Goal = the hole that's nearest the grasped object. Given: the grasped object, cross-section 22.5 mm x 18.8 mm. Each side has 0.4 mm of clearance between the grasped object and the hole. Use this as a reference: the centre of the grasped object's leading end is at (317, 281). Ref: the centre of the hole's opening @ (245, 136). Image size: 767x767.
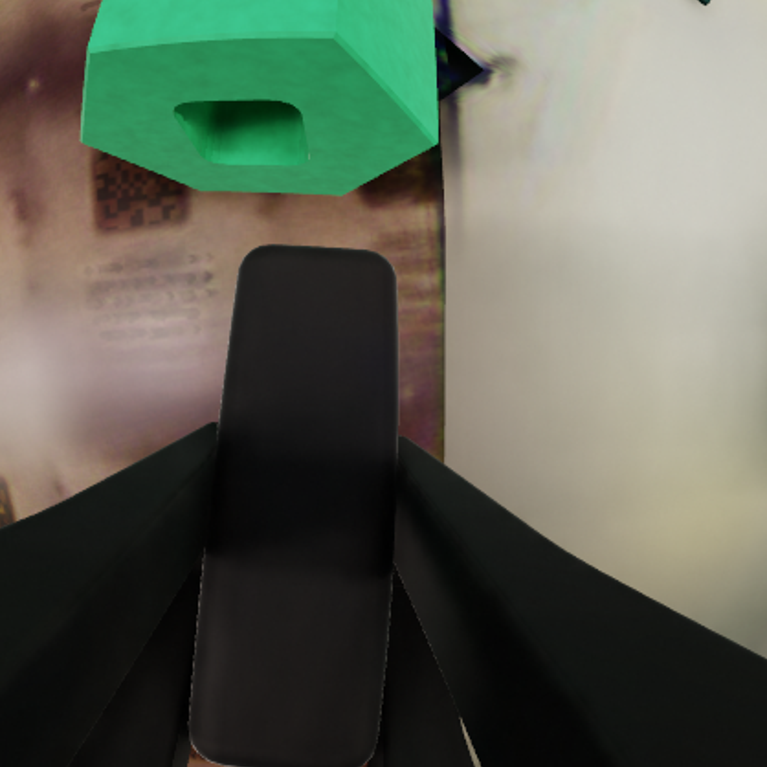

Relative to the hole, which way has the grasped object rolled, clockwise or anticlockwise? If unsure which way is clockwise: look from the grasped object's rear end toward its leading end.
clockwise

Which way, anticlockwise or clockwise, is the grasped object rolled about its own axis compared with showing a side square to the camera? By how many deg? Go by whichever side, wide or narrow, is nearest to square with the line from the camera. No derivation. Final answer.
0°

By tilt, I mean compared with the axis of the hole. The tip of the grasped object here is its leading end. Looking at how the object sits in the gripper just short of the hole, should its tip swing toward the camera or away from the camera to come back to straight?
Its tip should swing 19° toward the camera.

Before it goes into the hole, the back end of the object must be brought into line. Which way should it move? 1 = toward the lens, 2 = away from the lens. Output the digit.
2

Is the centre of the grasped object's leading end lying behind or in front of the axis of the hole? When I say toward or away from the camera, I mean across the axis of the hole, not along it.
in front

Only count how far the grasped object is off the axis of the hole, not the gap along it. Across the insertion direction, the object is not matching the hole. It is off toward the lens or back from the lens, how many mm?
Toward the lens, 10 mm.

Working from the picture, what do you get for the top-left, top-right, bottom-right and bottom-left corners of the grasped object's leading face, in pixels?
(246, 233), (392, 242), (370, 319), (258, 312)

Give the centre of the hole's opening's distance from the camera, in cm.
8.5 cm

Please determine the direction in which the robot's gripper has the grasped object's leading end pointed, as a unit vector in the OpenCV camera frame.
[0.08, -0.92, 0.38]

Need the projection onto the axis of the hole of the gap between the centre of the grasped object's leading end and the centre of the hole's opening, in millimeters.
25 mm

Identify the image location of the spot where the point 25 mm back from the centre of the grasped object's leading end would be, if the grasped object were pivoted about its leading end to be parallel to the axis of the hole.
(300, 471)

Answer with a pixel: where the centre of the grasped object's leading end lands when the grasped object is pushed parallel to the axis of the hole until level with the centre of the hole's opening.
(328, 114)
